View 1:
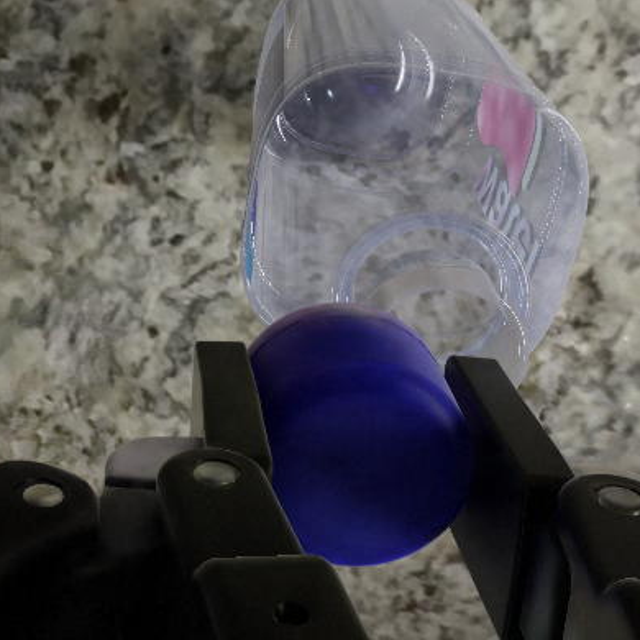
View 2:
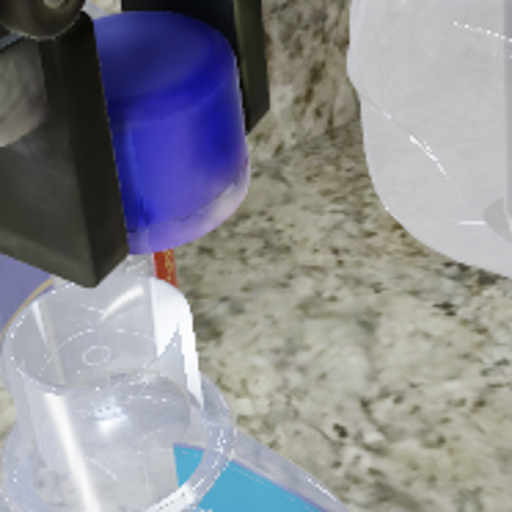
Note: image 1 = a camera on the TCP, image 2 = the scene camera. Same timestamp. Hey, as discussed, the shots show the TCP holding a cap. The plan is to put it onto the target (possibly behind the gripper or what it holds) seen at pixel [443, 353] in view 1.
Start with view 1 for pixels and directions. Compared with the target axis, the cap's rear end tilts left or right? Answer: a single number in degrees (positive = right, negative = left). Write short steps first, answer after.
Leading end at [335, 398]
20 mm back along its center line: [358, 469]
If it were straight, that would be at [343, 477]
The difference has a component of 16.3 px right
At about 7.77 px/mm, that's 16.3 / 7.77 = 2.1 mm
Its rear end leans asin(2.1 / 20) = 6° that way, so its leading end points left
Answer: +6

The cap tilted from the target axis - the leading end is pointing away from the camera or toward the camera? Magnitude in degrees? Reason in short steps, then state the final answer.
If it were straight, the cap would be seen about 30° from end-on
It's seen about 28° from end-on
Its rear end leans 30 - 28 = 2° toward the camera, so its leading end points away from the camera
Answer: away, 2 degrees
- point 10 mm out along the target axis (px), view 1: [453, 386]
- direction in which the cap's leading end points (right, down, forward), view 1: [0.06, -0.26, 0.96]
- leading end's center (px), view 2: [144, 183]
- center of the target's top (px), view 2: [97, 328]
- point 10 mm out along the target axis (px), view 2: [86, 266]
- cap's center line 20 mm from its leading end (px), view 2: [125, 65]
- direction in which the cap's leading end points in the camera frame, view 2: [0.08, 0.88, 0.47]
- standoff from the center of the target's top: 12.3 mm
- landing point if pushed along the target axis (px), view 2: [155, 255]
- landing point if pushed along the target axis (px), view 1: [331, 358]

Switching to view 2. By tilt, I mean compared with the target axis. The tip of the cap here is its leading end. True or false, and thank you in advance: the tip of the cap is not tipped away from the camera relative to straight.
False

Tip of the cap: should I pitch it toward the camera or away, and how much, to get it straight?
Toward, 6°
